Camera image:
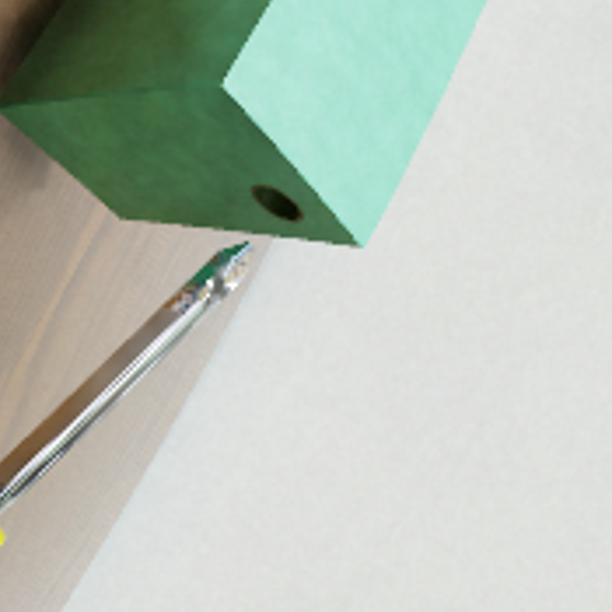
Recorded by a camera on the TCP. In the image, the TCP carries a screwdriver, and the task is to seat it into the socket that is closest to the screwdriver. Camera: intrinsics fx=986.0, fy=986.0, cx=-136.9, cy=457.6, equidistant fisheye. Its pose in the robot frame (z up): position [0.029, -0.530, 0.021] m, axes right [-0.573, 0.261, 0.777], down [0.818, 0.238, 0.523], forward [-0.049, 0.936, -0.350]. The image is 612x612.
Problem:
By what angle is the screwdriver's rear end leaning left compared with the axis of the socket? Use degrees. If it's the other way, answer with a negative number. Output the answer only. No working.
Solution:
14

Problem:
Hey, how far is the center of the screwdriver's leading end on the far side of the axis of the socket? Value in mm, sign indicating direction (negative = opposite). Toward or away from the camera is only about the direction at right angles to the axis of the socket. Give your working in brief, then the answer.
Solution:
Leading end at [250, 244], socket at [277, 203]
Gap along the axis ≈ 6.8 mm
Pushed straight in, it lands at [275, 202]
Its miss has a component of 0.3 px closer to the camera
Scale that way ≈ 3.03 px/mm
Offset = 0.3 / 3.03 = 0.1 mm
Answer: -0.1

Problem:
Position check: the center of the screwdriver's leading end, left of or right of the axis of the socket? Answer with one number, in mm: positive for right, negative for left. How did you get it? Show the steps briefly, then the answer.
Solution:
Leading end at [250, 244], socket at [277, 203]
Gap along the axis ≈ 6.8 mm
Pushed straight in, it lands at [275, 202]
Its miss has a component of 2.2 px left
Scale that way ≈ 7.89 px/mm
Offset = 2.2 / 7.89 = 0.3 mm
Answer: -0.3

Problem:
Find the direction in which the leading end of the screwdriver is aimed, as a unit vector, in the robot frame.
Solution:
[-0.96, -0.13, 0.25]

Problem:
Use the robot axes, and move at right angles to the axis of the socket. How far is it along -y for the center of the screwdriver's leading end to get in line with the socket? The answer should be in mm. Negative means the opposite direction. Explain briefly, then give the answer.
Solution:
Move right ≈ 0.3 mm, along [-0.01, 0.14, 0.99]
Move farther from the camera ≈ 0.1 mm, along [-0.09, 0.99, -0.14]
y: 0.3 × 0.14 + 0.1 × 0.99 = 0.1 mm
Answer: -0.1

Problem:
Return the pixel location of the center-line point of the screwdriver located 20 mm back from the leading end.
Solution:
[139, 354]

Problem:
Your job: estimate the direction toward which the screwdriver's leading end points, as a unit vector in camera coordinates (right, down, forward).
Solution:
[0.71, -0.69, -0.16]

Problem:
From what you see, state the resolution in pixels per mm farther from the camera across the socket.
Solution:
3.0

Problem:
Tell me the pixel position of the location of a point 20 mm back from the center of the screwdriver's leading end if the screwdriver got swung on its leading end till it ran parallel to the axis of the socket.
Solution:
[171, 377]
